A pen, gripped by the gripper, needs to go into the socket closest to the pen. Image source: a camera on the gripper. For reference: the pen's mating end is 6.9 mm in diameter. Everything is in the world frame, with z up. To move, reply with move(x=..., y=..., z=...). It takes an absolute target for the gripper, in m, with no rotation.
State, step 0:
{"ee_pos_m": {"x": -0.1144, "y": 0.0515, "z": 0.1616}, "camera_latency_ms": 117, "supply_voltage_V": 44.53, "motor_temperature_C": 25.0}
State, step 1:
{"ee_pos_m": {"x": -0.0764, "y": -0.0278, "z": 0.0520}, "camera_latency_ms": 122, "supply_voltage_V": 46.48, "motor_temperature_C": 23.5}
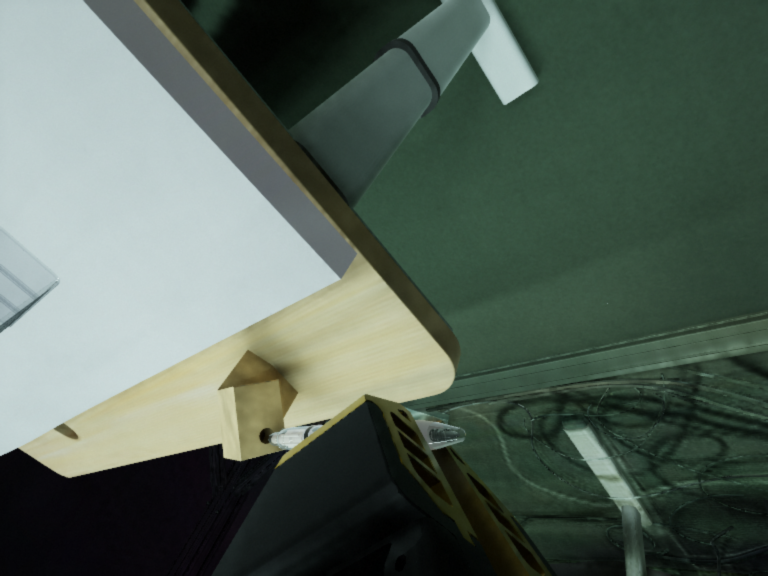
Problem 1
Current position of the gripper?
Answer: {"x": -0.0764, "y": -0.0278, "z": 0.0520}
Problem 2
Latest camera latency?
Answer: 122 ms
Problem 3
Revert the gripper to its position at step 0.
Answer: move(x=-0.1144, y=0.0515, z=0.1616)
